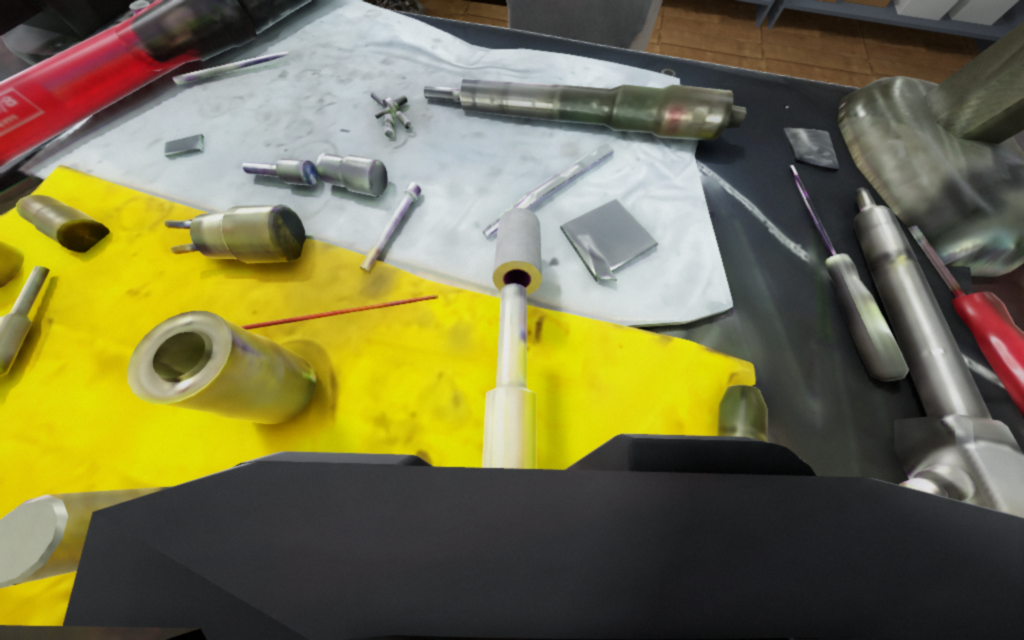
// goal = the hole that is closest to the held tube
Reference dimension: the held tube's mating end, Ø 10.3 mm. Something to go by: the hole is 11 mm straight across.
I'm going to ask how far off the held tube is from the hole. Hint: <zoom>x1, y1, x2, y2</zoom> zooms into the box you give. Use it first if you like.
<zoom>410, 220, 590, 400</zoom>
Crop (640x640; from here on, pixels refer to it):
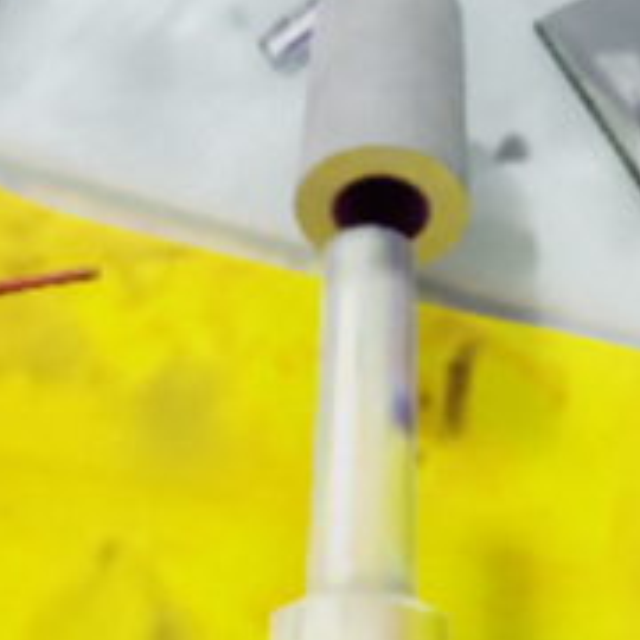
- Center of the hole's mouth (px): (380, 212)
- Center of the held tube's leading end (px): (370, 245)
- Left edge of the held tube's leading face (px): (324, 244)
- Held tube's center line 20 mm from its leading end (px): (365, 415)
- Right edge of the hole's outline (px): (427, 214)
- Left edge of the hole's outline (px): (334, 210)
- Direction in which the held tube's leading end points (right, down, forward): [0.03, -0.92, 0.39]
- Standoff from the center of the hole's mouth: 10.7 mm
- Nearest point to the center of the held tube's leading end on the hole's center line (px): (378, 276)
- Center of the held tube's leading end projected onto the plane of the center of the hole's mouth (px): (373, 180)
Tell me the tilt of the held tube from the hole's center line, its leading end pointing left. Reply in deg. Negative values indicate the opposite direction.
+1
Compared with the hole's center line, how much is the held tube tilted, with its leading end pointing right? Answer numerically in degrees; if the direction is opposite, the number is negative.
-1
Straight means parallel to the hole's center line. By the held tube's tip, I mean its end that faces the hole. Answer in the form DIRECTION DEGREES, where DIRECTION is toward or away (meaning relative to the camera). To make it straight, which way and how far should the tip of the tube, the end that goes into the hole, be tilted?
away 17
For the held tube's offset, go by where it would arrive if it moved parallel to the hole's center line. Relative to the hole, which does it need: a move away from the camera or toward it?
away
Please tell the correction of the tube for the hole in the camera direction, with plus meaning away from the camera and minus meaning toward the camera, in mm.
+5.0 mm
